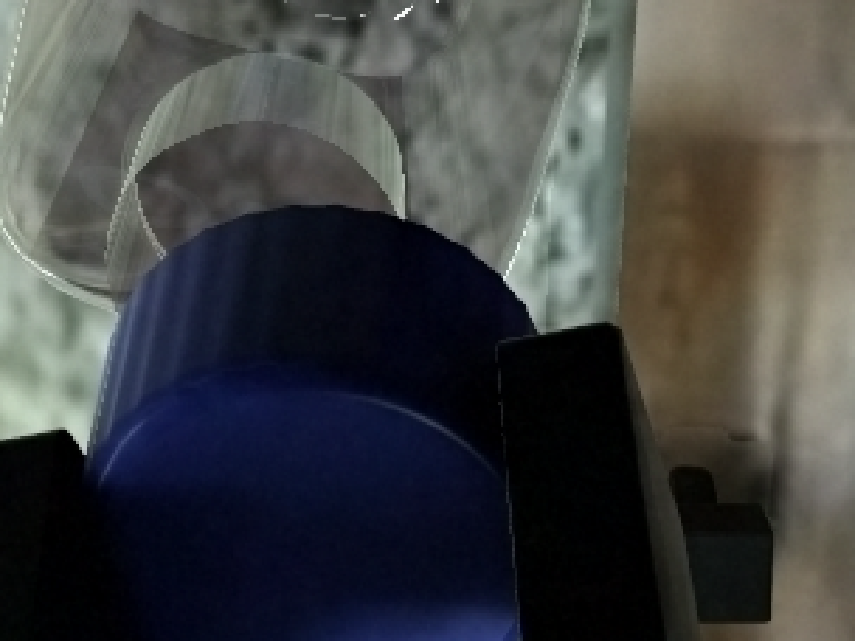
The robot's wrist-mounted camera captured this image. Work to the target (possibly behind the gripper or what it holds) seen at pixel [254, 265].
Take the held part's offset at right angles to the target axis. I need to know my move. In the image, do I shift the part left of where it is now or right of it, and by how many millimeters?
Left of it, 6.3 mm
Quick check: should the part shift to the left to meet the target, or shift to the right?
It should shift to the left.
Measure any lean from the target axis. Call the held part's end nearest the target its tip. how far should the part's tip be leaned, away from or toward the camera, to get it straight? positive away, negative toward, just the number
+12.1°
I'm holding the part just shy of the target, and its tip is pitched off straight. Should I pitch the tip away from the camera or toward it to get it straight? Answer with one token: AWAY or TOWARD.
AWAY
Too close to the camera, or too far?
Too close.
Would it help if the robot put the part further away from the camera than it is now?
Yes
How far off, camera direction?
3.1 mm too close to the camera.
